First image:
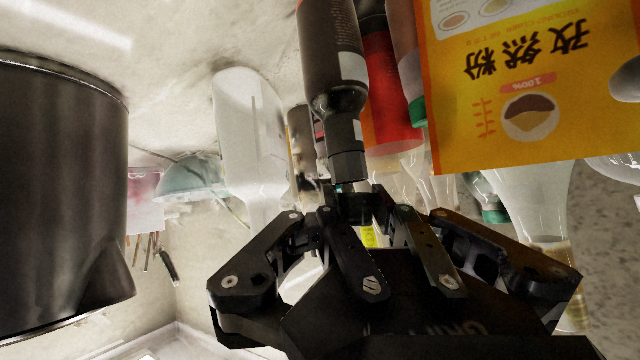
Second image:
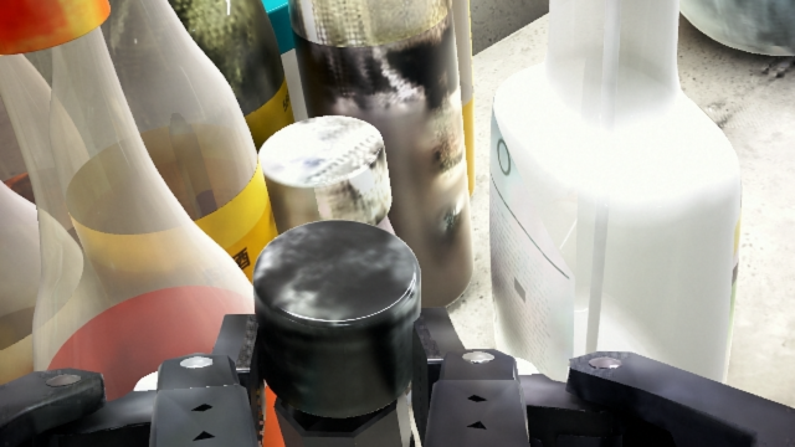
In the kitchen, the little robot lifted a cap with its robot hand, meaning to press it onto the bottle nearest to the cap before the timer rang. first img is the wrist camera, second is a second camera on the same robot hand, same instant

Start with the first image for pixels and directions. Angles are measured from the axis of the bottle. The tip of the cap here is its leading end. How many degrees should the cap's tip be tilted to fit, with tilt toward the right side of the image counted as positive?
-7°
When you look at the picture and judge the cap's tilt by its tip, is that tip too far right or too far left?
The tip is too far right.
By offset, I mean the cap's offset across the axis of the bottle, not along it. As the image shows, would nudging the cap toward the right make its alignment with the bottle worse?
No
